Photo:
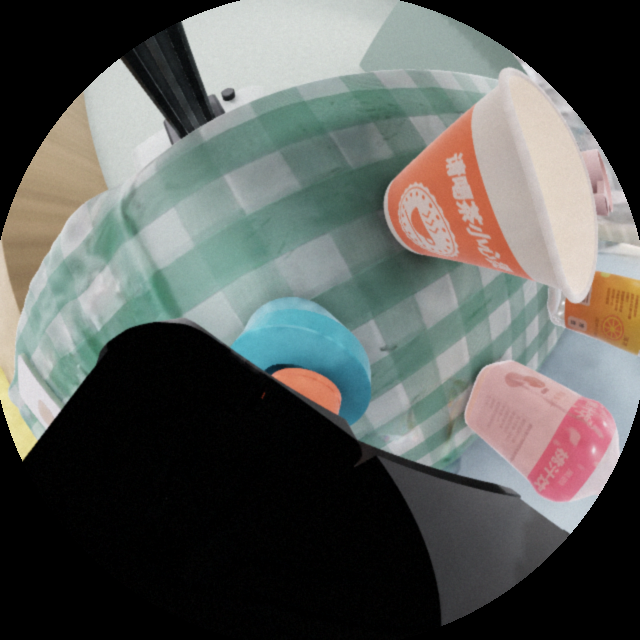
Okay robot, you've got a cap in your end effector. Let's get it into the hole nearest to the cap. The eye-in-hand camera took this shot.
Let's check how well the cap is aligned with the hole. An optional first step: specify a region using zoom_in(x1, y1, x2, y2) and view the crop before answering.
zoom_in(190, 290, 370, 470)
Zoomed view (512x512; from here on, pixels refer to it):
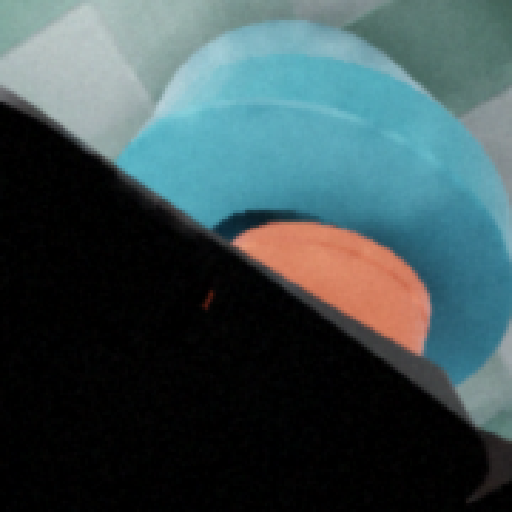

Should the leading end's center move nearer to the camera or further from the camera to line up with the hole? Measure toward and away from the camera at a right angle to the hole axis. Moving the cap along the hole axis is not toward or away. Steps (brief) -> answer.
Leading end at (322, 299), hole at (293, 291)
Gap along the axis ≈ 3.5 mm
Pushed straight in, it lands at (327, 283)
Its miss has a component of 18.5 px nearer to the camera
Scale that way ≈ 4.21 px/mm
Offset = 18.5 / 4.21 = 4.4 mm
Final answer: further

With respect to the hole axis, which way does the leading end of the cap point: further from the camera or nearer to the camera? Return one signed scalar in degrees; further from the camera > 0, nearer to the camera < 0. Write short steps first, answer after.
Leading end at (322, 299)
10 mm back along its center line: (306, 351)
If it were straight, that would be at (307, 347)
The difference has a component of 4.1 px further from the camera
At about 4.19 px/mm, that's 4.1 / 4.19 = 1.0 mm
Its tail end leans asin(1.0 / 10) = 6° that way, so its leading end points nearer to the camera
Final answer: -6

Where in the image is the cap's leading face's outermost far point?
(303, 351)

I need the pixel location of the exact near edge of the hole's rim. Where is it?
(317, 217)

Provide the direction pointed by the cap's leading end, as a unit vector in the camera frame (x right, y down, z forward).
[0.18, -0.53, 0.83]

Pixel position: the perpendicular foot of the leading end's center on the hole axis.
(288, 307)
